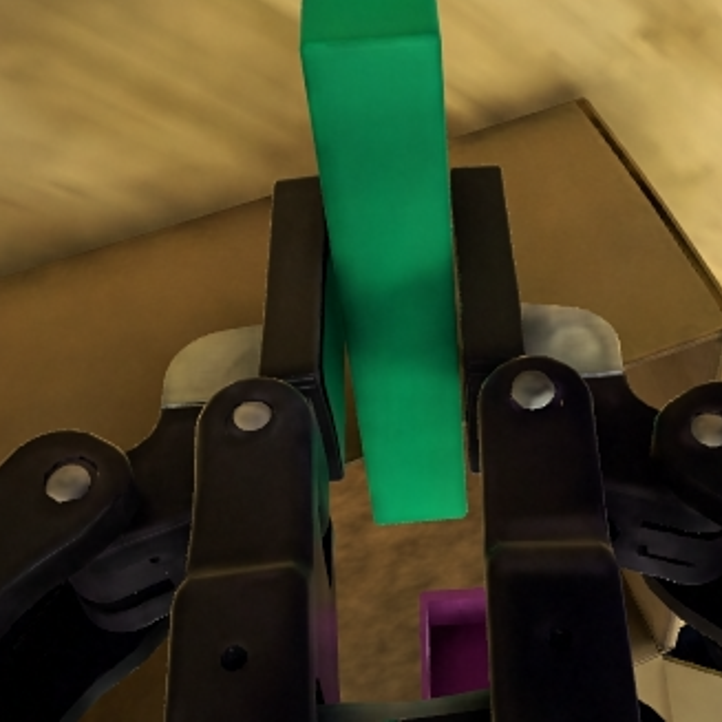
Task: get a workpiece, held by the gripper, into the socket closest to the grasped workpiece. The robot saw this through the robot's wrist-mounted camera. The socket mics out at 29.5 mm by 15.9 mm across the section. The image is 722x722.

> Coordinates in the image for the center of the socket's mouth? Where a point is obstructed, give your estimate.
x=463, y=662
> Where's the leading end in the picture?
x=416, y=450
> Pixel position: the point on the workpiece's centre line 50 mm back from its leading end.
x=394, y=231
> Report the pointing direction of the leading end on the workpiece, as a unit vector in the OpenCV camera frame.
[0.03, 0.72, 0.69]
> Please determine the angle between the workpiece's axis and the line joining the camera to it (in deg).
36 degrees
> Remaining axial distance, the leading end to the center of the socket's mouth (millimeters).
82 mm
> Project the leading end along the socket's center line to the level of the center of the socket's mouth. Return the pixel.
x=439, y=657
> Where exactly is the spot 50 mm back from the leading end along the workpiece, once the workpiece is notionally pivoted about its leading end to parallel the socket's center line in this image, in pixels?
x=394, y=245
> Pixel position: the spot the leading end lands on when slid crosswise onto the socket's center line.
x=449, y=456
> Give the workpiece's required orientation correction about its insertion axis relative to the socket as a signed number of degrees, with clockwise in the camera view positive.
2°
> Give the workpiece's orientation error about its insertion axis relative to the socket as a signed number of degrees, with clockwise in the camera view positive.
-2°
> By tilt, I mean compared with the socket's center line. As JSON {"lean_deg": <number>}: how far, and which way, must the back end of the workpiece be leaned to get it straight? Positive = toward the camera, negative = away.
{"lean_deg": 3}
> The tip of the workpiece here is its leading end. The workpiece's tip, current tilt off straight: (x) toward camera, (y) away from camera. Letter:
x
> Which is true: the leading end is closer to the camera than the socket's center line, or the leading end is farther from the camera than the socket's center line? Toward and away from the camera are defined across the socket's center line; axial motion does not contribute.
farther
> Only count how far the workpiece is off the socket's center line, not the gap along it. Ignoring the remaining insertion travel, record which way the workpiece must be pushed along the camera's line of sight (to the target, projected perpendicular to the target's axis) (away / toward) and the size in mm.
Toward, 2 mm
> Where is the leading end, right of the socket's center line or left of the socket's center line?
left
